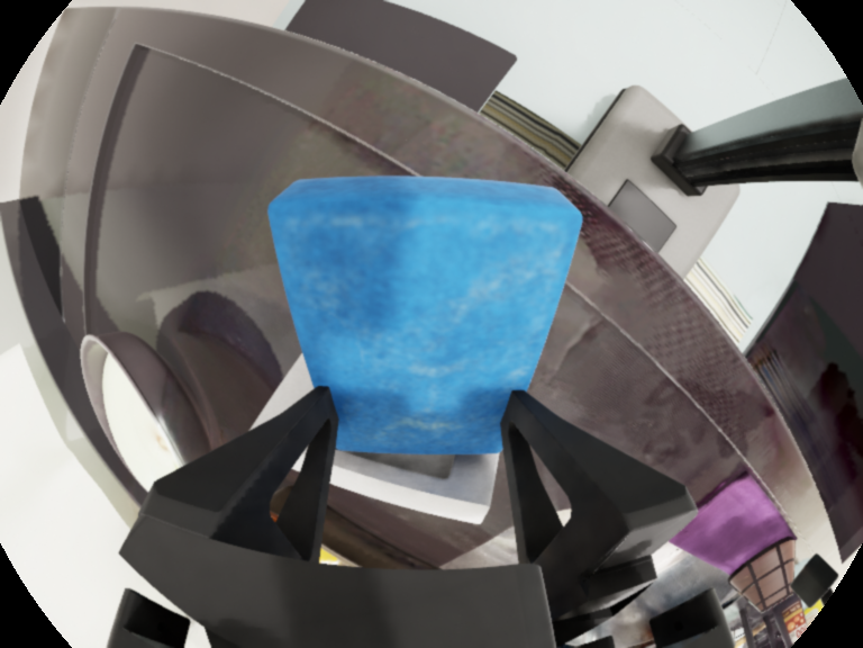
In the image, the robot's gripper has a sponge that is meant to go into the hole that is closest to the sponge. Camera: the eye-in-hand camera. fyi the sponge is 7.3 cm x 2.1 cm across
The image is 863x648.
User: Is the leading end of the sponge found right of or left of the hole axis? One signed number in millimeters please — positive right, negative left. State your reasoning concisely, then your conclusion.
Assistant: Leading end at (419, 435), hole at (374, 436)
Gap along the axis ≈ 7.5 mm
Pushed straight in, it lands at (419, 443)
Its miss has a component of 43.3 px right
Scale that way ≈ 2.13 px/mm
Offset = 43.3 / 2.13 = 20.3 mm
Answer: 20.3
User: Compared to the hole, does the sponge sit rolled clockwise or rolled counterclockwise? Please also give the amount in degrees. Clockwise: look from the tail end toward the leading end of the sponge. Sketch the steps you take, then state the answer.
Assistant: Across its leading end, its midline runs from (339, 432) to (498, 435)
Matched to the hole, that would run from (345, 415) to (498, 453)
So it's rolled about 15° counterclockwise
Answer: counterclockwise, 15°
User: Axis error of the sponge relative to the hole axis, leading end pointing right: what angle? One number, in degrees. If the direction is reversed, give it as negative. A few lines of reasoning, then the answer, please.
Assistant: Leading end at (419, 435)
50 mm back along its center line: (420, 359)
If it were straight, that would be at (418, 359)
The difference has a component of 2.8 px right
At about 2.98 px/mm, that's 2.8 / 2.98 = 0.9 mm
Its tail end leans asin(0.9 / 50) = 1° that way, so its leading end points left
Answer: -1
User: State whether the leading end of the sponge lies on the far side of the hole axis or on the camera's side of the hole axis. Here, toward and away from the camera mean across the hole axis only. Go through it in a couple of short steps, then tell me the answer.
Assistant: Leading end at (419, 435), hole at (374, 436)
Gap along the axis ≈ 7.5 mm
Pushed straight in, it lands at (419, 443)
Its miss has a component of 12.6 px towards the camera
Scale that way ≈ 1.82 px/mm
Offset = 12.6 / 1.82 = 6.9 mm
Answer: camera's side
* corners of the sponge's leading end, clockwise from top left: (342, 413), (495, 417), (501, 454), (336, 451)
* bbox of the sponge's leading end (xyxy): [336, 413, 501, 454]
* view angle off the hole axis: 31°
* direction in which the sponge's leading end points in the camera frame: [-0.04, 0.76, 0.65]
